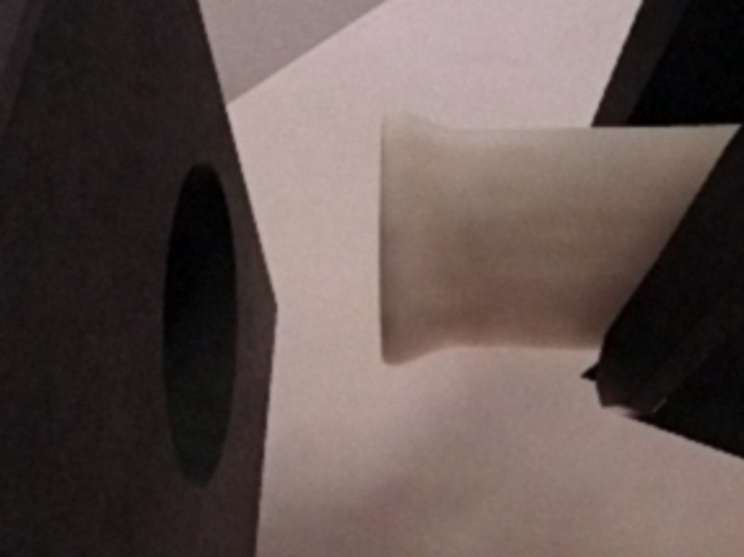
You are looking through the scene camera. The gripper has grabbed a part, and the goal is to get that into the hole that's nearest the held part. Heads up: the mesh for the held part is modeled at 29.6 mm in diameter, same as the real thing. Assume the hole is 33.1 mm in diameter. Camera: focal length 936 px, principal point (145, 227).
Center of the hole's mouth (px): (206, 322)
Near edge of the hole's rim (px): (162, 331)
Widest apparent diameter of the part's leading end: 255 px
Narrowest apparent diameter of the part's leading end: 7 px
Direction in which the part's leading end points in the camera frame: [-0.96, -0.01, 0.27]
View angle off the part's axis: 89°
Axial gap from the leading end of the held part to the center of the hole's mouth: 16.8 mm
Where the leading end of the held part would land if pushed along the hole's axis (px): (240, 238)
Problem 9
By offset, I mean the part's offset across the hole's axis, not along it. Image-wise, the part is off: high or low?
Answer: High
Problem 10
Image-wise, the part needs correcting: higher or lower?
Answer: Lower
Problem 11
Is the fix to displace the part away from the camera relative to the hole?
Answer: No
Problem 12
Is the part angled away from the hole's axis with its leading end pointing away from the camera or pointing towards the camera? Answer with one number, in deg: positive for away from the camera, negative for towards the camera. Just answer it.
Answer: -1
